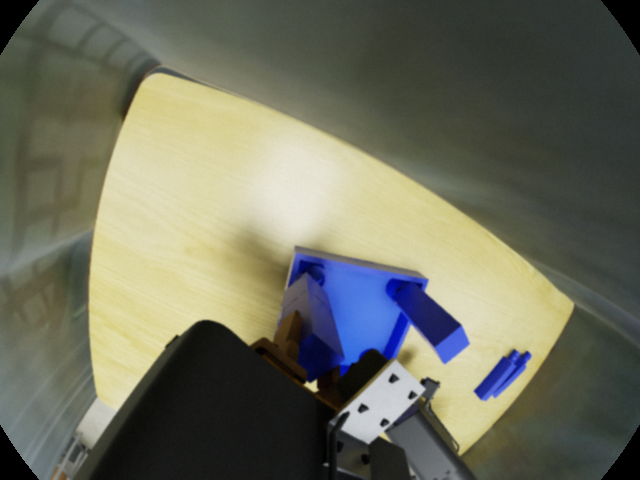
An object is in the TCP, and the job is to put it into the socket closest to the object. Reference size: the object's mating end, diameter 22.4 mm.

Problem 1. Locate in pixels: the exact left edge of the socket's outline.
[301, 282]
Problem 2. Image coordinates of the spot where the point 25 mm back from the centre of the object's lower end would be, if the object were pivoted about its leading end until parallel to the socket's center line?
[306, 292]
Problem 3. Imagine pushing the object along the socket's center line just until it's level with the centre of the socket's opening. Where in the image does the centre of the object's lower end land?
[304, 282]
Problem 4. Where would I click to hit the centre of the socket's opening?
[313, 279]
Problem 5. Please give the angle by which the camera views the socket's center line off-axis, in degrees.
23
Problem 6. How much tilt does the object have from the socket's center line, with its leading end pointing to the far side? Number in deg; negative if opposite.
0
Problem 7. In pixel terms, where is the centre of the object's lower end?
[304, 282]
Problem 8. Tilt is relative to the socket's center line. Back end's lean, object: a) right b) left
b
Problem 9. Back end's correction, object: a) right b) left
a
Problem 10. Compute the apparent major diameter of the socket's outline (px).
24
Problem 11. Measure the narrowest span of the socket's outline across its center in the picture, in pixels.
21
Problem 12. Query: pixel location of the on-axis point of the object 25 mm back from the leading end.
[305, 292]
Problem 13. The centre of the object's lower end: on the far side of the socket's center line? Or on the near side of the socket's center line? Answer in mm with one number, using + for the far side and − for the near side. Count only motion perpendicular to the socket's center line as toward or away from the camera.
+0.5
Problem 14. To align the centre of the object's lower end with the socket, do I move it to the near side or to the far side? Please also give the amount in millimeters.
0.5 mm to the near side
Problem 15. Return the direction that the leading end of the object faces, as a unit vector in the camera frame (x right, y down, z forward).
[-0.09, -0.23, 0.97]
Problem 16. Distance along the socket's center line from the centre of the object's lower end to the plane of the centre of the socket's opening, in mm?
Can't tell exactly from this far: about 0 to 21 mm. A closer look would help.
